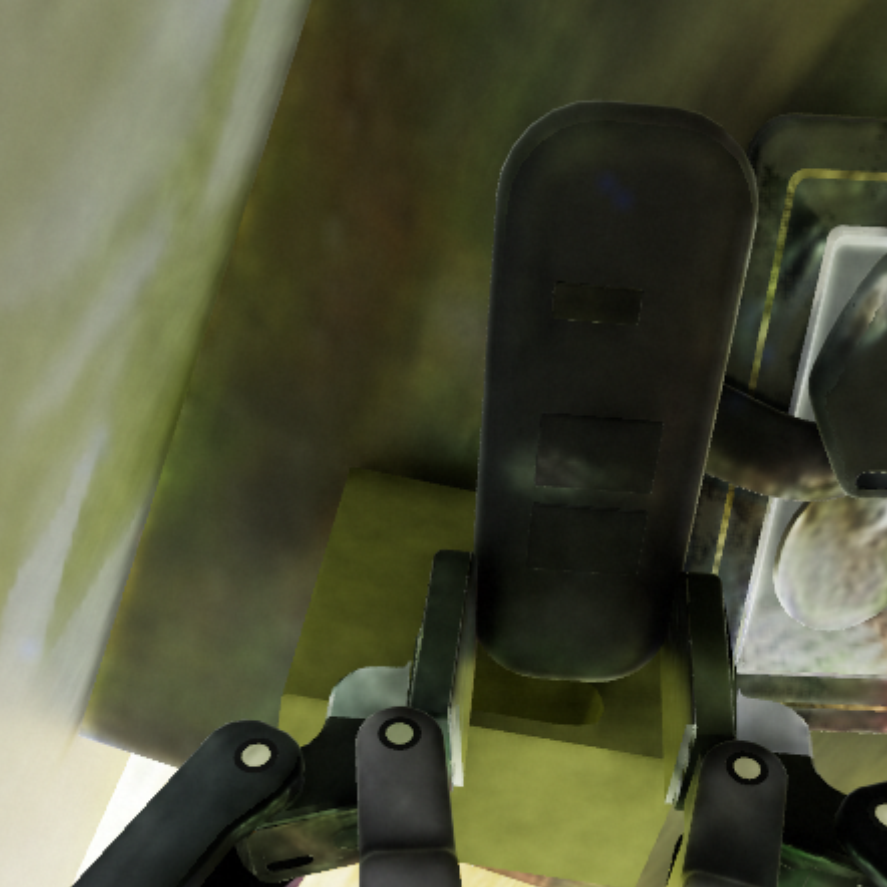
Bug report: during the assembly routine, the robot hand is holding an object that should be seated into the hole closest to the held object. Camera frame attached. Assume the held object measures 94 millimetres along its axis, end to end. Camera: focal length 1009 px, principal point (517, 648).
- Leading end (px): (562, 670)
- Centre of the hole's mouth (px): (506, 689)
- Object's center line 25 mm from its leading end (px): (578, 554)
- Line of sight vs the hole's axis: 52°
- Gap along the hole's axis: 7.3 mm
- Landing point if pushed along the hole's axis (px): (553, 700)
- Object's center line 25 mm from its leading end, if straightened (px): (599, 557)
